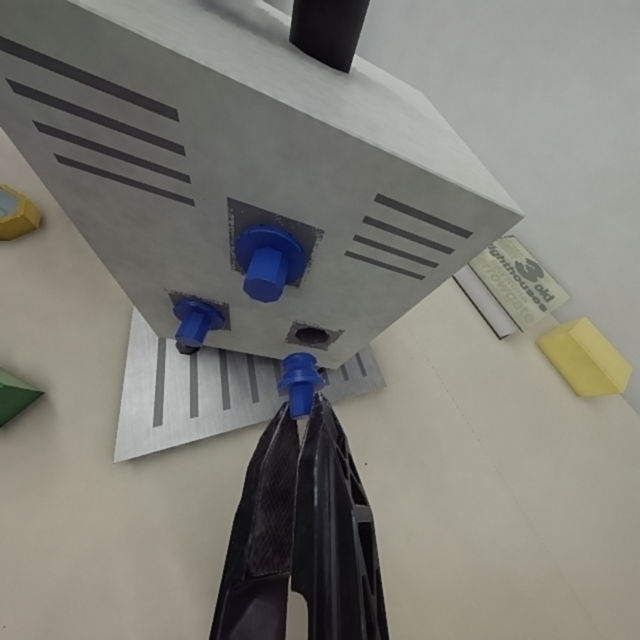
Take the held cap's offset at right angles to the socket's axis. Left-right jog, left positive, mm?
-5.5 mm
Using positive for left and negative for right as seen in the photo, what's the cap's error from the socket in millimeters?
+5.5 mm
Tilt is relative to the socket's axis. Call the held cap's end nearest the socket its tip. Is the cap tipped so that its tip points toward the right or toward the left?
Its tip points toward the left.
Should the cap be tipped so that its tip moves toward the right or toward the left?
Its tip should move toward the right.
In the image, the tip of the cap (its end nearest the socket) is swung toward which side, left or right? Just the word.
left
